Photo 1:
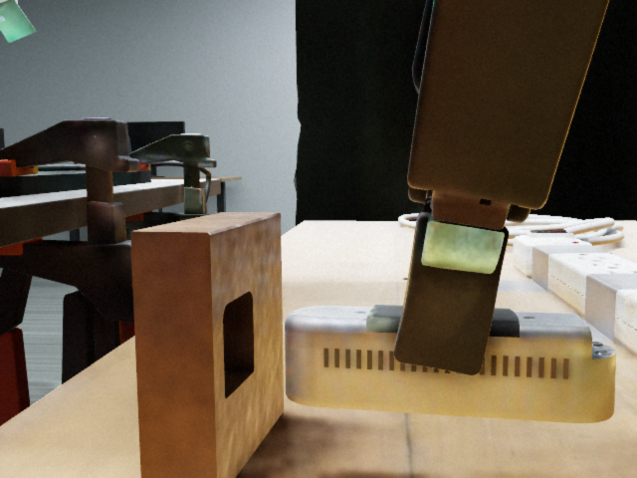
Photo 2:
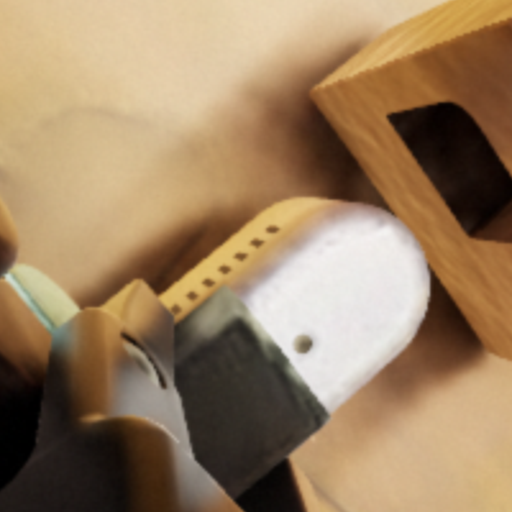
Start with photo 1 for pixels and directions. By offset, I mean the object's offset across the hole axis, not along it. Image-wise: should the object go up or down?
Up

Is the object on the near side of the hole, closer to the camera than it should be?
Yes

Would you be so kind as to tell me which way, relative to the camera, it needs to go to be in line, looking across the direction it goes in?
Away from the camera
